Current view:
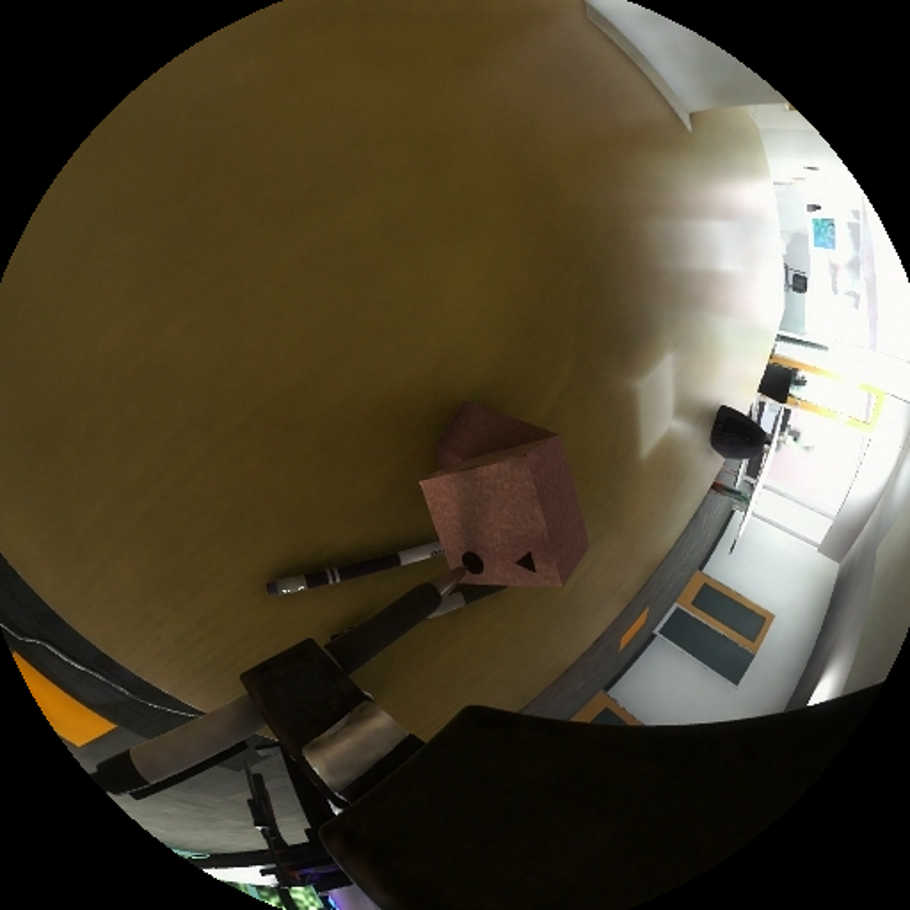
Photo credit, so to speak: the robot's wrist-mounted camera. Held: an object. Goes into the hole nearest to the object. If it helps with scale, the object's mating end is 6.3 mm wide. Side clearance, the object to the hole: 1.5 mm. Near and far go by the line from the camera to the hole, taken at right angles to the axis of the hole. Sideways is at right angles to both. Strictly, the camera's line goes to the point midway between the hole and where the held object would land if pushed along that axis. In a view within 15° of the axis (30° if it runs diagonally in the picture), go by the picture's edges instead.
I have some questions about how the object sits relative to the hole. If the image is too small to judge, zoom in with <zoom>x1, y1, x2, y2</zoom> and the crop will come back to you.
<zoom>340, 470, 520, 650</zoom>
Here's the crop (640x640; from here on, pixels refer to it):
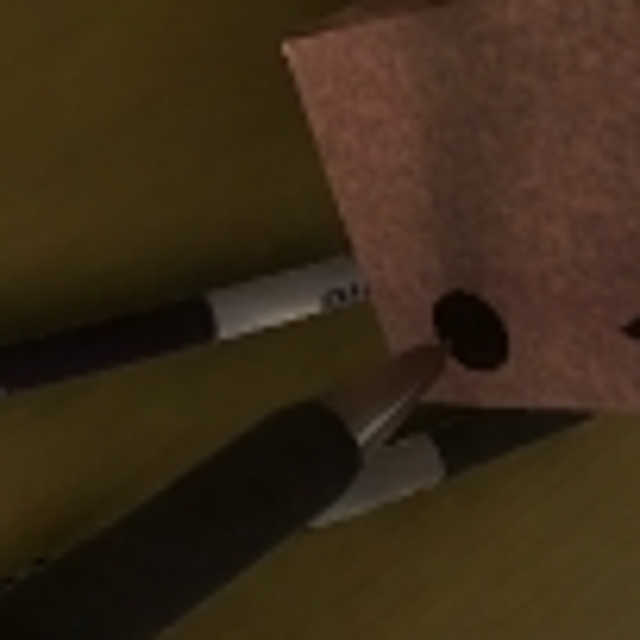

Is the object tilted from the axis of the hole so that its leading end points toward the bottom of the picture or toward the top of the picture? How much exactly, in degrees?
up, 0.3 deg

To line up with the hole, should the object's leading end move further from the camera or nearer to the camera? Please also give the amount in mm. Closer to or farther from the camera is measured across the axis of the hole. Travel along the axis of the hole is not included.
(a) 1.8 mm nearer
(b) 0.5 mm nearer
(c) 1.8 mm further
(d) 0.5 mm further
a

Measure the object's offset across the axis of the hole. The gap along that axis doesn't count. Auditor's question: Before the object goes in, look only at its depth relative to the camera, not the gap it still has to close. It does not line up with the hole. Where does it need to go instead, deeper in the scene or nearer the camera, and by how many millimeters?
Nearer the camera, 1.8 mm
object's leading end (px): [449, 343]
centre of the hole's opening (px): [470, 332]
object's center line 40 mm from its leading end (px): [148, 572]
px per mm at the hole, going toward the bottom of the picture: 10.0
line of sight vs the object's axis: 50.0 deg
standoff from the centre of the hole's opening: 1.6 mm
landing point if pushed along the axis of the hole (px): [458, 336]
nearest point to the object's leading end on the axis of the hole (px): [461, 339]
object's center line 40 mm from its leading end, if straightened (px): [149, 568]
